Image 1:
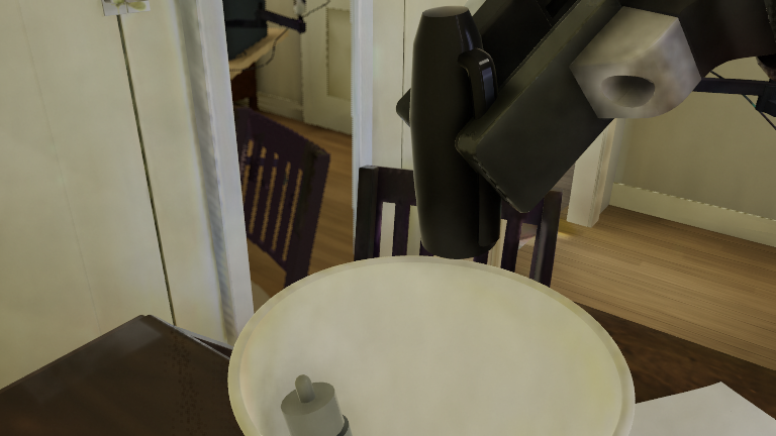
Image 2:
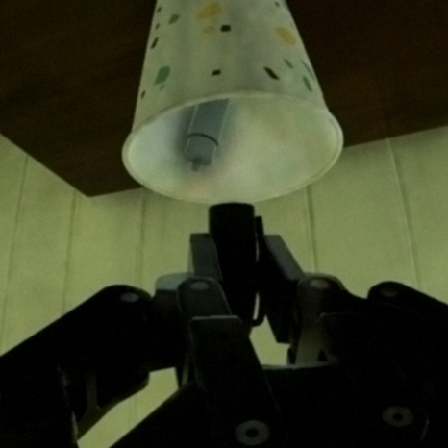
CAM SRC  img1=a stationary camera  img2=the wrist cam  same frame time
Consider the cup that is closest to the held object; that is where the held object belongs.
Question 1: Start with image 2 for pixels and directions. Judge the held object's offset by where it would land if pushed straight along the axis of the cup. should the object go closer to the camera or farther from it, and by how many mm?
farther from the camera, 9.4 mm
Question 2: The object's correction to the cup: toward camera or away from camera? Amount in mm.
Away from camera, 9.4 mm.
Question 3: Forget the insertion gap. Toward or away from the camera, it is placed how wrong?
Too much toward the camera
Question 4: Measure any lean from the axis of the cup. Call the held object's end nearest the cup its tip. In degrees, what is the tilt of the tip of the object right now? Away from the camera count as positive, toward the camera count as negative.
-8°
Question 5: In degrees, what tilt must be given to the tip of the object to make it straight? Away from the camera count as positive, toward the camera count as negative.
+8°
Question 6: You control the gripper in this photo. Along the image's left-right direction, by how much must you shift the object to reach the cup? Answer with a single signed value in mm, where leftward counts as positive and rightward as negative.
-1.4 mm
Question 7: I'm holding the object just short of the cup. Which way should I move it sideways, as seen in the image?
Right.
